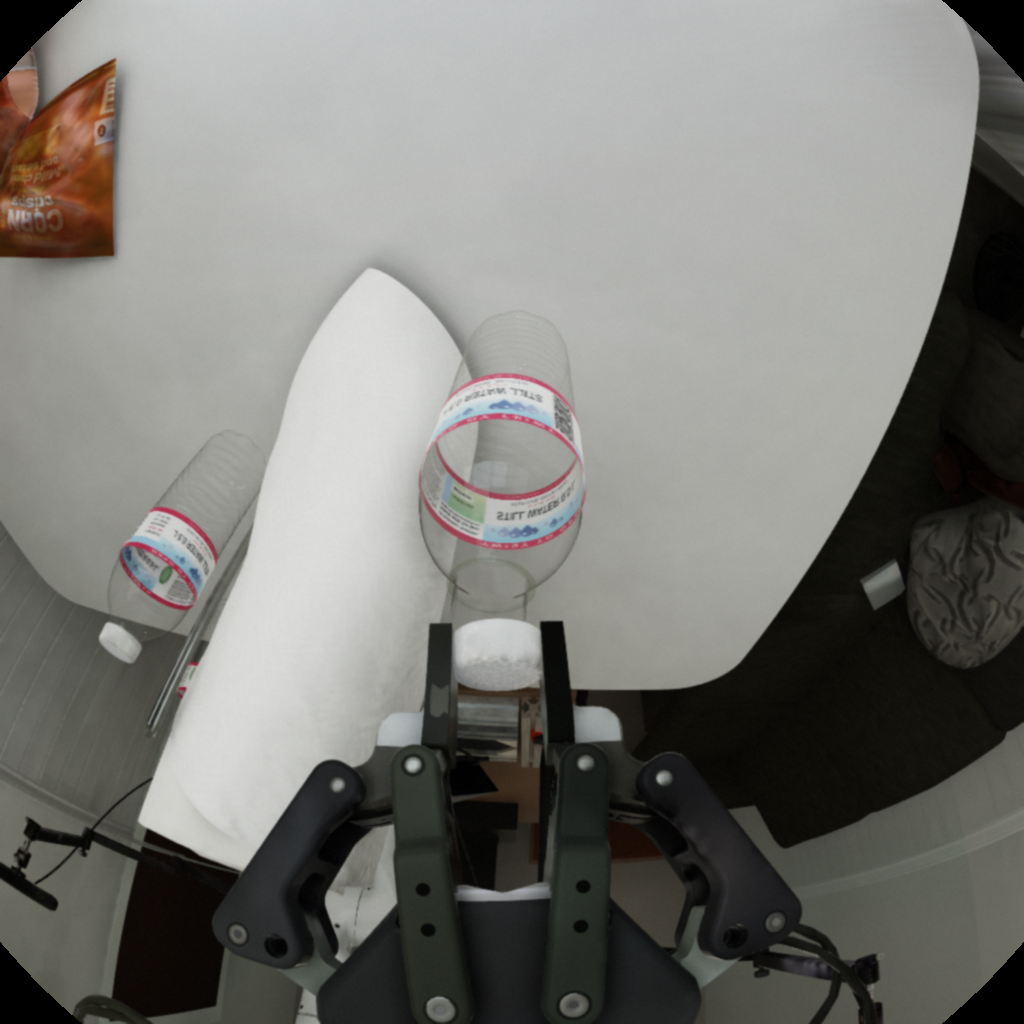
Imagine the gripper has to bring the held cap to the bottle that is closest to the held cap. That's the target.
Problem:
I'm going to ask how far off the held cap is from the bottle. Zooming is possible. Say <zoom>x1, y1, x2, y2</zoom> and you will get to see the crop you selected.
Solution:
<zoom>410, 520, 600, 710</zoom>
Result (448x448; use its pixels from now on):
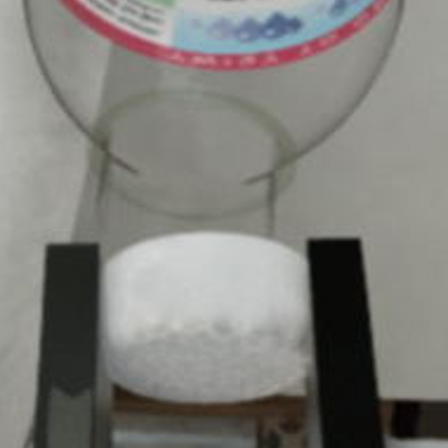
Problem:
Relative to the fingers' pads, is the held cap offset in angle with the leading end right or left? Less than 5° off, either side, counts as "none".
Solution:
none
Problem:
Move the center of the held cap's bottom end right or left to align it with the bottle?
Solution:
left
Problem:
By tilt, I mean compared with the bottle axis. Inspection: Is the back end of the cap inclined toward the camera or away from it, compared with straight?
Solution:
The back end is inclined 5° away from the camera.
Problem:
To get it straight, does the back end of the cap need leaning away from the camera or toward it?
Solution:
Toward the camera
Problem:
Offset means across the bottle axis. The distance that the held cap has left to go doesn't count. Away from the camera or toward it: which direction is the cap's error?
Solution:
Away from the camera.
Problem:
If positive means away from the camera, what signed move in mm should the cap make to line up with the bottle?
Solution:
-6.6 mm
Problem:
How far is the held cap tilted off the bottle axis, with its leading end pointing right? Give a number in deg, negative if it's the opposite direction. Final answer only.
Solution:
-5
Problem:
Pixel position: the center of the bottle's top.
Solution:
(183, 224)
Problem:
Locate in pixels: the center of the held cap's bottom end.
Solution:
(207, 284)
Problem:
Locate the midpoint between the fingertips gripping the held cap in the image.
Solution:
(207, 285)
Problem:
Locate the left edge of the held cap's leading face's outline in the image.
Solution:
(95, 281)
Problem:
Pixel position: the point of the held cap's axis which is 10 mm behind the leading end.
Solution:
(208, 355)
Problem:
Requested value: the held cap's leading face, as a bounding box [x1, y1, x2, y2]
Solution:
[95, 230, 318, 329]
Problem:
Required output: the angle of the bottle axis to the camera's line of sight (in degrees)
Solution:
55°
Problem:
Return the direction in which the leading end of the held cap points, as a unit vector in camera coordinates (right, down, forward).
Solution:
[-0.03, -0.74, 0.68]
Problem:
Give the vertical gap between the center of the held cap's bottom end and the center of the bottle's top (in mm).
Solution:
4.4 mm
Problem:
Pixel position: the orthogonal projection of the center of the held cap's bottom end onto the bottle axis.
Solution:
(180, 253)
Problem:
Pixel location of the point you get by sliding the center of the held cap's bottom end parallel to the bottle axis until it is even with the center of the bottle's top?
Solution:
(209, 255)
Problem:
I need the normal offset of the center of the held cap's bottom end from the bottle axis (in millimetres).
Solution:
7.6 mm
